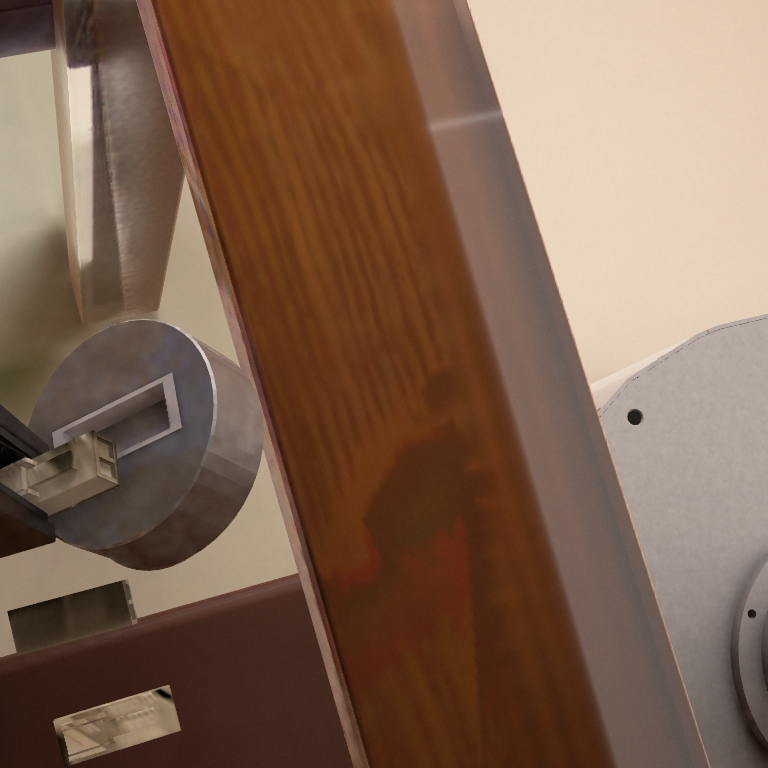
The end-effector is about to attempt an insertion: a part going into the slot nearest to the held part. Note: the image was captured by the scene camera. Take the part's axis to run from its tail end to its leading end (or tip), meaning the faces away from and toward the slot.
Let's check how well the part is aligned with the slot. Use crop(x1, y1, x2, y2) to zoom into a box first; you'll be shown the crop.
crop(0, 338, 430, 768)
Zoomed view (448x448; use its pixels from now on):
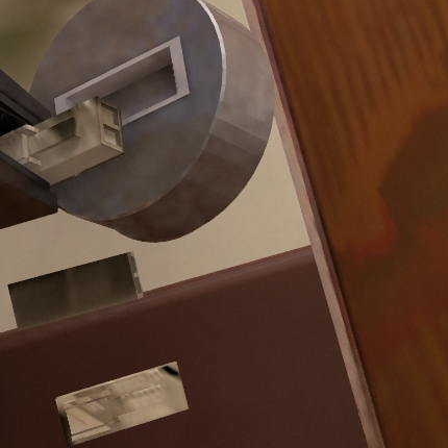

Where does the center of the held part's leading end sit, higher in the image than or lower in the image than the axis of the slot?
lower

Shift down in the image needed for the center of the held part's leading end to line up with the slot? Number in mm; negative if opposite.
-15.6
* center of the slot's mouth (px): (119, 96)
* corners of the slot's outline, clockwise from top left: (64, 98), (169, 45), (177, 93), (70, 145)
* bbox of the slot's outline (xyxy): [64, 45, 177, 145]
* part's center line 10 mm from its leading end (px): (36, 141)
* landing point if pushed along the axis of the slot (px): (99, 166)
